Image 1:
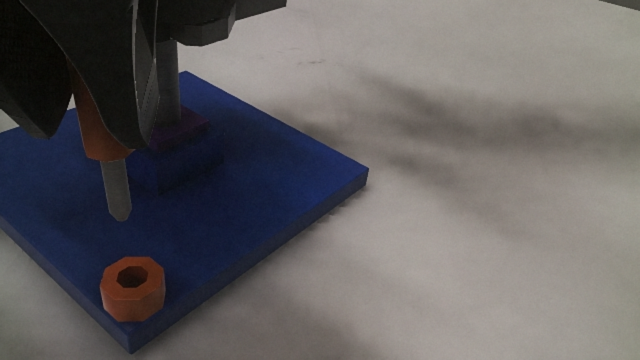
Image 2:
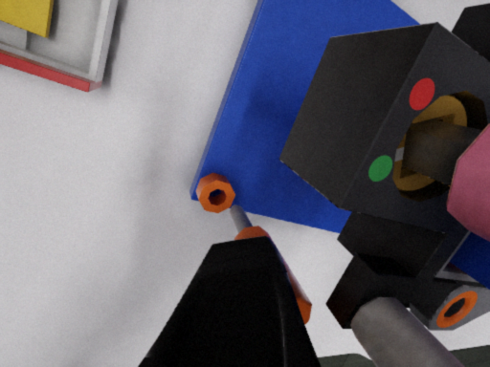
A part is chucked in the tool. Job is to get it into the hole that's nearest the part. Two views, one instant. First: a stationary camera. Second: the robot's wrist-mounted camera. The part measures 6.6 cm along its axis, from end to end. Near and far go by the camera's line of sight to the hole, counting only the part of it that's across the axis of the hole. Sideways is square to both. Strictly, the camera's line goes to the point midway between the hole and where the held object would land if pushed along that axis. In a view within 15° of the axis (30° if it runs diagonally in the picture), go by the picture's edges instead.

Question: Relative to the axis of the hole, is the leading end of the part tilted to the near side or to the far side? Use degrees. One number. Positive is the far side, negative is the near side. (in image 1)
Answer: 1
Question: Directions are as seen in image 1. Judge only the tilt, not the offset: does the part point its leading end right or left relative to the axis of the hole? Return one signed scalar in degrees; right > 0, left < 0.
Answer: 1
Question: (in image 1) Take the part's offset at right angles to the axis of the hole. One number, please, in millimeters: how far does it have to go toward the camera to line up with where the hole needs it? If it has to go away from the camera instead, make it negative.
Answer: +6.3 mm
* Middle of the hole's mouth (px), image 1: (132, 276)
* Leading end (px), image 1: (122, 218)
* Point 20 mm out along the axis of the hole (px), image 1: (126, 234)
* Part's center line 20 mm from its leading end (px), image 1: (114, 170)
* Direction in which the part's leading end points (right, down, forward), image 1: [-0.10, 0.79, 0.60]
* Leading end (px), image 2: (234, 207)
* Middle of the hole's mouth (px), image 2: (217, 197)
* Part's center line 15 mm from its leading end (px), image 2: (242, 223)
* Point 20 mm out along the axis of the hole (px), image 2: (225, 214)
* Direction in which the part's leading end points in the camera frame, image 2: [-0.27, -0.39, 0.88]
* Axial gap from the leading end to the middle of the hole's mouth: 21.6 mm
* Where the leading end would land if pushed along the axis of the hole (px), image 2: (224, 189)
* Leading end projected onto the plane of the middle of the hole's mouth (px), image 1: (128, 264)
